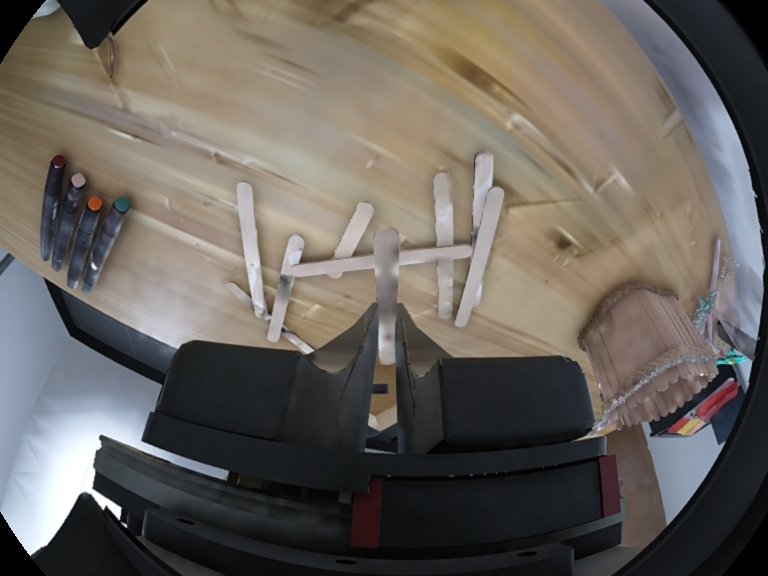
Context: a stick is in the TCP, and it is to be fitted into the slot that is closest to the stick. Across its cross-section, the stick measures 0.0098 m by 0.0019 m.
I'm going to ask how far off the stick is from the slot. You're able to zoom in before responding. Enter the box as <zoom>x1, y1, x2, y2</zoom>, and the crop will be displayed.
<zoom>340, 320, 450, 430</zoom>
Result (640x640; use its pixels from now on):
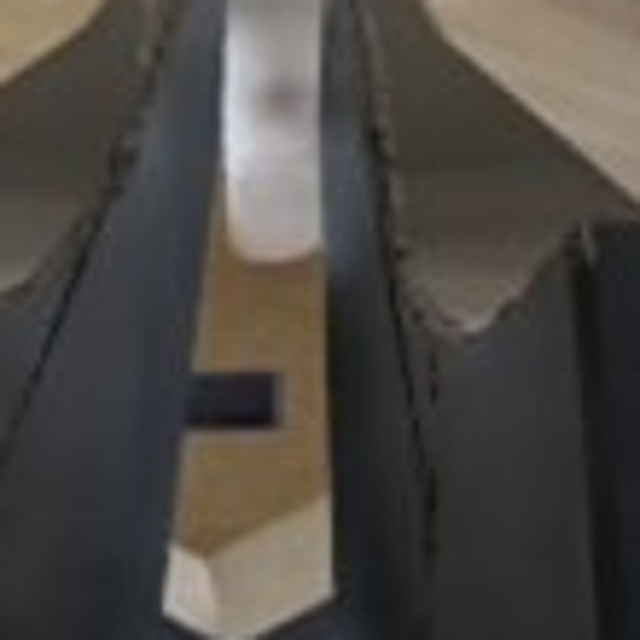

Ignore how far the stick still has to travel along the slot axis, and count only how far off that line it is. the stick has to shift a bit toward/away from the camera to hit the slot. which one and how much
toward, 7.7 mm

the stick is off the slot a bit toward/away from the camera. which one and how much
away, 7.7 mm

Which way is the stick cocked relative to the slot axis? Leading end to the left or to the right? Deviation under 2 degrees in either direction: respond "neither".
Left

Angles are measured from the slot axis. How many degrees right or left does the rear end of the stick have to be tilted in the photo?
3° left.

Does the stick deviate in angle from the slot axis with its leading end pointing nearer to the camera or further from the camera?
Further
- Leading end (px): (274, 255)
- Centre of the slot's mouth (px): (210, 400)
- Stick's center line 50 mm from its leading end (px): (273, 20)
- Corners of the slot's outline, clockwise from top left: (149, 375), (274, 373), (273, 426), (146, 427)
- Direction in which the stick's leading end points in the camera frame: [0.01, 0.63, 0.78]
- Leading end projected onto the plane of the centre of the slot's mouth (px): (286, 330)
